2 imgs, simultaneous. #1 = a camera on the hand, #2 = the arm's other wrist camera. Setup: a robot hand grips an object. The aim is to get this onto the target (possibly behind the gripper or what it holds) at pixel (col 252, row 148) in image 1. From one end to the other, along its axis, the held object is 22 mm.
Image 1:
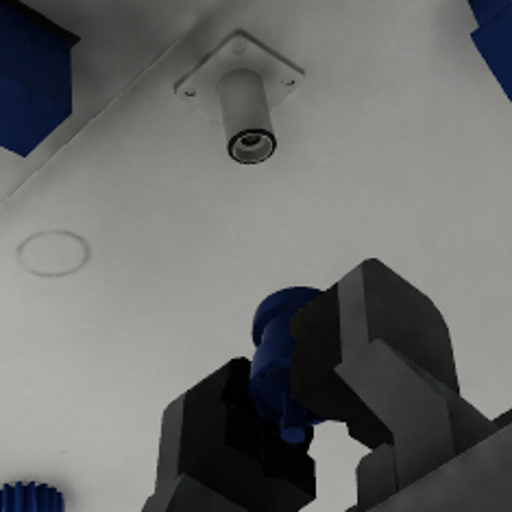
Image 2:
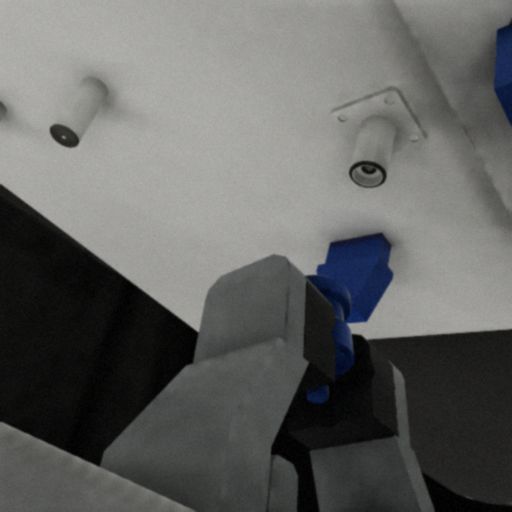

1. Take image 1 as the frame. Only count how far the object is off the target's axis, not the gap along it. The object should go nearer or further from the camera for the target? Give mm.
Nearer, 5.3 mm.
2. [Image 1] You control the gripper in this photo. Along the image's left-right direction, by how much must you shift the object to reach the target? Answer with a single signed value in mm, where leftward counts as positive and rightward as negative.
+2.1 mm
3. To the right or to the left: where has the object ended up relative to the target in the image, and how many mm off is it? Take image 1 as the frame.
To the right, 2.1 mm
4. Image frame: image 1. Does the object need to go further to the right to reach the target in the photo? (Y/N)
N
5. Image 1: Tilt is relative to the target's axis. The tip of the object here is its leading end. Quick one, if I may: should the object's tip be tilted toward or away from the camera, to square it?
Toward
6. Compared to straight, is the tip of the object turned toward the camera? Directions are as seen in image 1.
No
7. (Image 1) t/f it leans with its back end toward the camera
true
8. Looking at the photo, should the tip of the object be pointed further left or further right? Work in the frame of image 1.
It should be pointed further left.
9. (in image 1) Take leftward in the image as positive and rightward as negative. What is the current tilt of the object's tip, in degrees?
-10°
